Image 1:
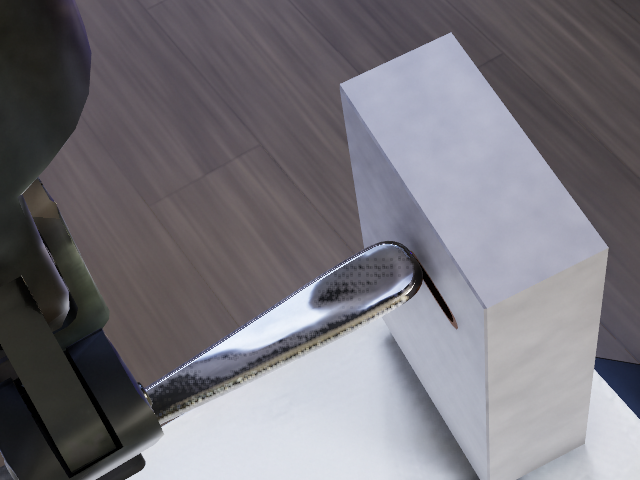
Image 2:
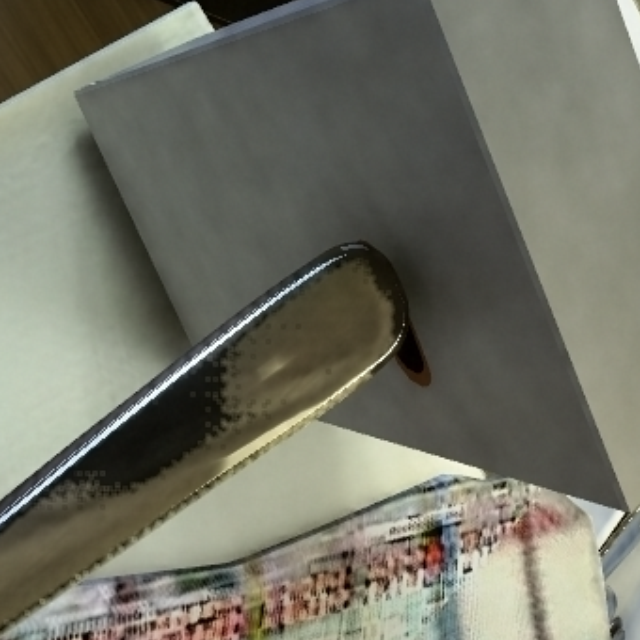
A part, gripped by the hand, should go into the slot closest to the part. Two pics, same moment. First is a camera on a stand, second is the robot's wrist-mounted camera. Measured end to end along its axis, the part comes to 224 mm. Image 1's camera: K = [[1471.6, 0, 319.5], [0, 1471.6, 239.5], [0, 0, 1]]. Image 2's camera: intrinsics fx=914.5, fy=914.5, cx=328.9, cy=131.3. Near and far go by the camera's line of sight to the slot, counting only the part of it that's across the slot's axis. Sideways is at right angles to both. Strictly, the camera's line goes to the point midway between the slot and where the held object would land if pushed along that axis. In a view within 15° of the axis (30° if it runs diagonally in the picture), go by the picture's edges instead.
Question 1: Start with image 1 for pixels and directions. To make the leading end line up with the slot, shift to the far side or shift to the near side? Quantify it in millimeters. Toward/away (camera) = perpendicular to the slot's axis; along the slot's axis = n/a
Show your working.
Image 1: leading end at (415, 257), slot at (433, 289)
Image 2: leading end at (397, 278), slot at (391, 314)
Let g be the gap along the axis, d the offset away from image 1's camera, and s the offset downward in image 1
s ≈ -9.6 mm
In image 1 it looks 0.5 mm out along the axis: 0.98 g + 0.21 d = 0.5
In image 2 it looks -3.6 mm across the axis (down is positive): -0.8 d + 0.6 s = -3.6
Solving: g = 1.1 mm, d = -2.7 mm
So: far side, 2.7 mm

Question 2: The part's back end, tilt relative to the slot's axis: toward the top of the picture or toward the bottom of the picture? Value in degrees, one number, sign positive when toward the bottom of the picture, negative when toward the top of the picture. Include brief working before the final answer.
Leading end at (415, 257)
50 mm back along its center line: (247, 354)
If it were straight, that would be at (242, 342)
The difference has a component of 12.7 px toward the bottom of the picture
At about 3.93 px/mm, that's 12.7 / 3.93 = 3.2 mm
Its back end leans asin(3.2 / 50) = 4° that way, so its leading end points toward the top of the picture
So: 4

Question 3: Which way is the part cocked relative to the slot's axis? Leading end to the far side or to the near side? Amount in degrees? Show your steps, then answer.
If it were straight, the part would be seen about 78° from end-on
It's seen about 81° from end-on
Its back end leans 81 - 78 = 3° to the far side, so its leading end points to the near side
So: near side, 3 degrees

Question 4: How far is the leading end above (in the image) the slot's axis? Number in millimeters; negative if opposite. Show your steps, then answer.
Leading end at (415, 257), slot at (433, 289)
Gap along the axis ≈ 1.1 mm
Pushed straight in, it lands at (419, 256)
Its miss has a component of 36.8 px toward the top of the picture
Scale that way ≈ 3.85 px/mm
Offset = 36.8 / 3.85 = 9.6 mm
So: 9.6
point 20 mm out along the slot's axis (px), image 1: (365, 323)
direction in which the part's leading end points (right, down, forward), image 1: [0.86, -0.49, 0.11]
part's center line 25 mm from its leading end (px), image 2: (263, 377)
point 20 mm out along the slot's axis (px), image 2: (294, 387)
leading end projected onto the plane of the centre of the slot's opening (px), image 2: (402, 274)

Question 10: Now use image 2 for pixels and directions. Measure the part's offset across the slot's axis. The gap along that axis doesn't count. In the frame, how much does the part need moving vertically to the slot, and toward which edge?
3.7 mm, toward the bottom edge
